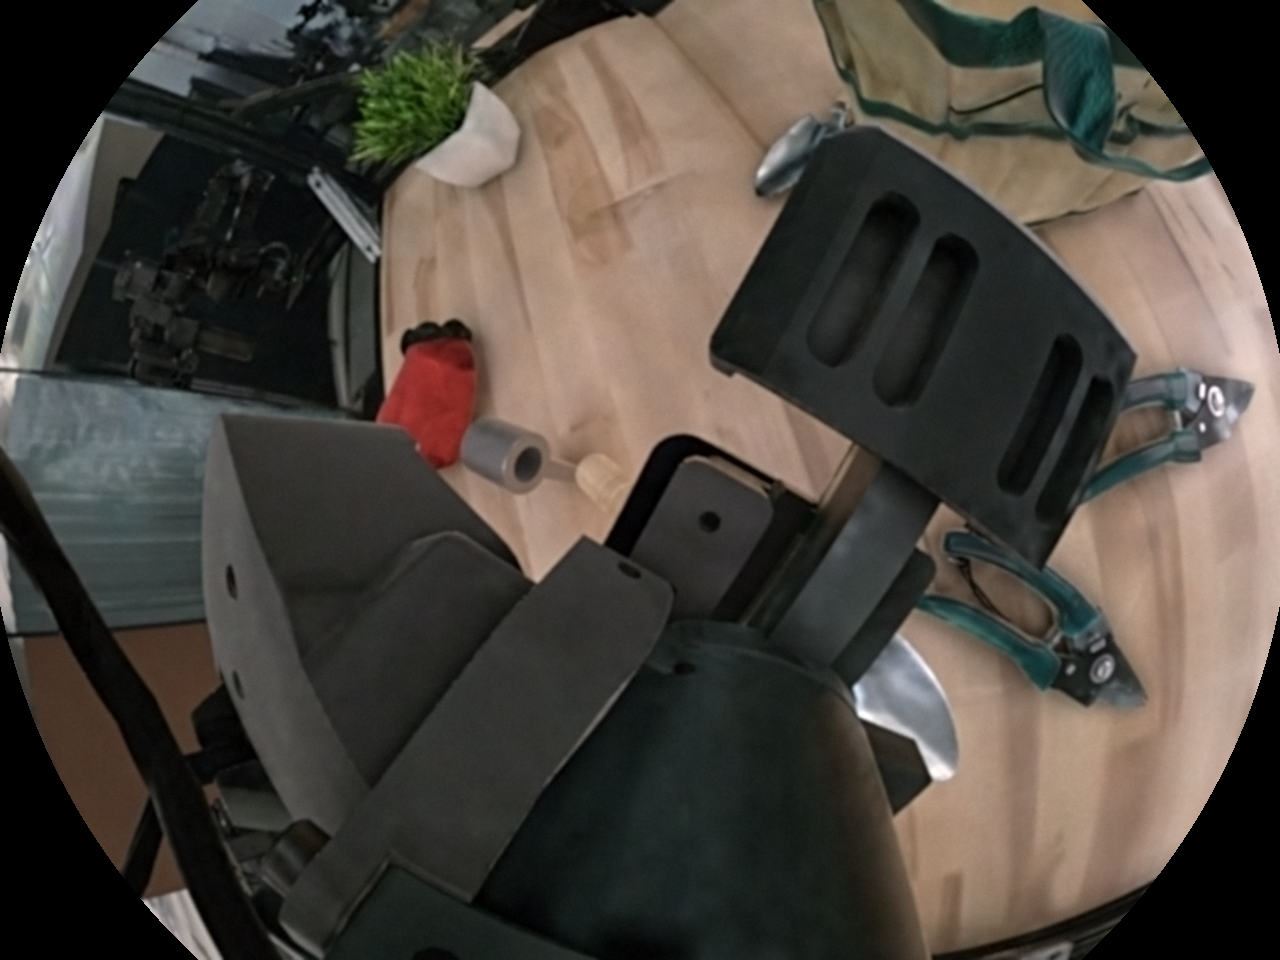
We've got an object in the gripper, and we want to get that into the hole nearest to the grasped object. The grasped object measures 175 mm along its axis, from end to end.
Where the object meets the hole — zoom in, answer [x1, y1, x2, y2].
[450, 370, 660, 580]
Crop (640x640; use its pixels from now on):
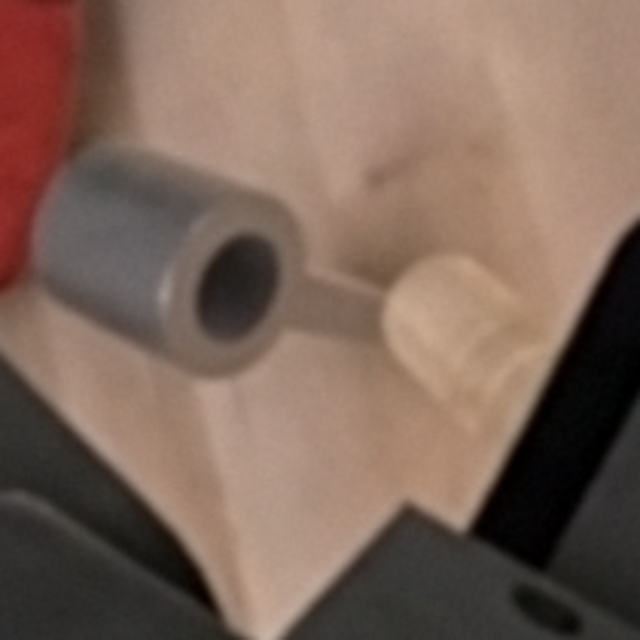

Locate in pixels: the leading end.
(422, 298)

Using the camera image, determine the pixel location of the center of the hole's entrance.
(238, 288)

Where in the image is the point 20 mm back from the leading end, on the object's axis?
(507, 374)

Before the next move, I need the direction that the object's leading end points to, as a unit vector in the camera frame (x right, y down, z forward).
[-0.62, -0.51, 0.60]

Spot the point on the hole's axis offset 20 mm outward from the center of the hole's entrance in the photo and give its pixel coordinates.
(336, 332)

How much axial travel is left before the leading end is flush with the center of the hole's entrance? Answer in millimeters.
30.4 mm

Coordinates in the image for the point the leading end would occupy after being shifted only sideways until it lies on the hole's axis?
(391, 357)

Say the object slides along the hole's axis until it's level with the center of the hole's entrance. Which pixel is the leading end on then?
(267, 234)

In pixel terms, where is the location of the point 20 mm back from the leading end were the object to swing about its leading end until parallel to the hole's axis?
(540, 346)

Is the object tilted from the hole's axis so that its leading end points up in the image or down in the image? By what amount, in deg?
up, 15°

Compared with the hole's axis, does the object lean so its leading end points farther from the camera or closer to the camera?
farther

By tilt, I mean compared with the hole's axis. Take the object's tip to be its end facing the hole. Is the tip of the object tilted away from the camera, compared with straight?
Yes

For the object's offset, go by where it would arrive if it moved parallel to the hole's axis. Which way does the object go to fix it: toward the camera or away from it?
Toward the camera, 1.2 mm.

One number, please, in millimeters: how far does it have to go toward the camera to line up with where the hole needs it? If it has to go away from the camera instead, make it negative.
+1.2 mm
